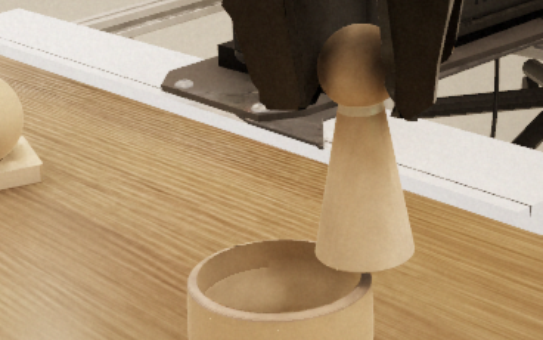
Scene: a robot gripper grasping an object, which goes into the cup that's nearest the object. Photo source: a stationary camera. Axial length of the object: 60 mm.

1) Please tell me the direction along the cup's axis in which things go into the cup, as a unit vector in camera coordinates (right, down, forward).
[0.11, 0.89, 0.44]
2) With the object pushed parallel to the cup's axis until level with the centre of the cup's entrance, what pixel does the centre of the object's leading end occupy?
(364, 268)
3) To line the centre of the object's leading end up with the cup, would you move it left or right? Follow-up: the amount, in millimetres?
Left, 22 mm
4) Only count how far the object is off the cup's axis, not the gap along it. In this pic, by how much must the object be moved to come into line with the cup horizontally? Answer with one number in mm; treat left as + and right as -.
+22 mm
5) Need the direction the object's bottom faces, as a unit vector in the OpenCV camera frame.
[0.13, 0.87, 0.47]
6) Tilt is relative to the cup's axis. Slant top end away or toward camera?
away
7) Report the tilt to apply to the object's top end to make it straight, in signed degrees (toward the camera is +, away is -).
-2°
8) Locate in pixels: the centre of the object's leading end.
(364, 250)
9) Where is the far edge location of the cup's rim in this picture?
(279, 241)
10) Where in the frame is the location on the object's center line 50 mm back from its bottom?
(359, 64)
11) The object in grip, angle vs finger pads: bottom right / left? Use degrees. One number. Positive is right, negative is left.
-1
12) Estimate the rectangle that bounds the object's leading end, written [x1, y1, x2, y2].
[315, 228, 414, 273]
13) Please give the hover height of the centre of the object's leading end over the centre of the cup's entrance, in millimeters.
5 mm
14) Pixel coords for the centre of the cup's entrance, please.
(277, 276)
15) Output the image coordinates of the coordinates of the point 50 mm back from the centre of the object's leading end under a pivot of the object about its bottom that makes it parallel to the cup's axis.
(363, 61)
